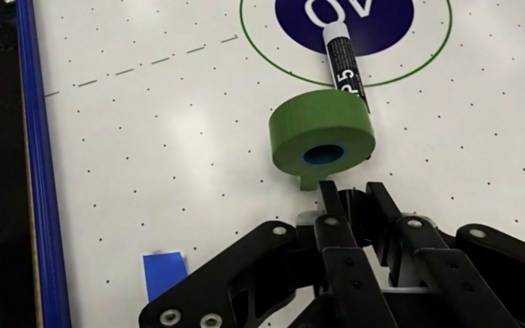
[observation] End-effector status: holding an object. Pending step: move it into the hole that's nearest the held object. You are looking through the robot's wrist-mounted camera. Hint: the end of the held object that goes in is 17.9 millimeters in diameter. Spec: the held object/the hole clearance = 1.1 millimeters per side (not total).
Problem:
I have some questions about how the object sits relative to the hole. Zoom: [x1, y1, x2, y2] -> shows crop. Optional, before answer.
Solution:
[300, 120, 430, 250]
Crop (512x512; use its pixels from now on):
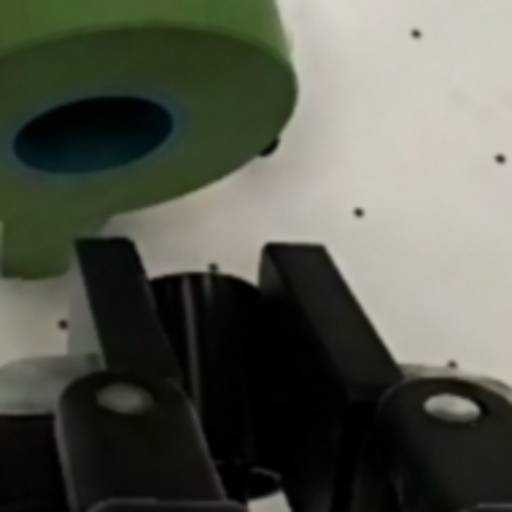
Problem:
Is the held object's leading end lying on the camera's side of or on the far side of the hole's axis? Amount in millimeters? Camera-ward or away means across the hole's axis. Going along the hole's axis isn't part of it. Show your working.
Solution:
Leading end at [191, 296], hole at [92, 136]
Gap along the axis ≈ 22.3 mm
Pushed straight in, it lands at [158, 133]
Its miss has a component of 9.3 px away from the camera
Scale that way ≈ 3.59 px/mm
Offset = 9.3 / 3.59 = 2.6 mm
So: 2.6 mm to the far side
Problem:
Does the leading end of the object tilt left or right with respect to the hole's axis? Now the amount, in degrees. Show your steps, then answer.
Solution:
Leading end at [191, 296]
10 mm back along its center line: [197, 376]
If it were straight, that would be at [208, 375]
The difference has a component of 10.8 px left
At about 8.78 px/mm, that's 10.8 / 8.78 = 1.2 mm
Its back end leans asin(1.2 / 10) = 7° that way, so its leading end points right
So: 7 degrees right
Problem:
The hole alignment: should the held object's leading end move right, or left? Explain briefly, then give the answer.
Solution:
Leading end at [191, 296], hole at [92, 136]
Gap along the axis ≈ 22.3 mm
Pushed straight in, it lands at [158, 133]
Its miss has a component of 64.8 px right
Scale that way ≈ 8.05 px/mm
Offset = 64.8 / 8.05 = 8.0 mm
So: Left
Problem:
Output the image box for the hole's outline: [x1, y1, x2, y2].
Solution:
[13, 96, 172, 173]
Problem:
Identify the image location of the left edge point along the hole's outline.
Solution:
[13, 152]
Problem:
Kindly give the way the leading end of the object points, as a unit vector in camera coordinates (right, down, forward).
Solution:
[0.04, -0.89, 0.45]
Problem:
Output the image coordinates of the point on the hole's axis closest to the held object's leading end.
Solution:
[122, 300]
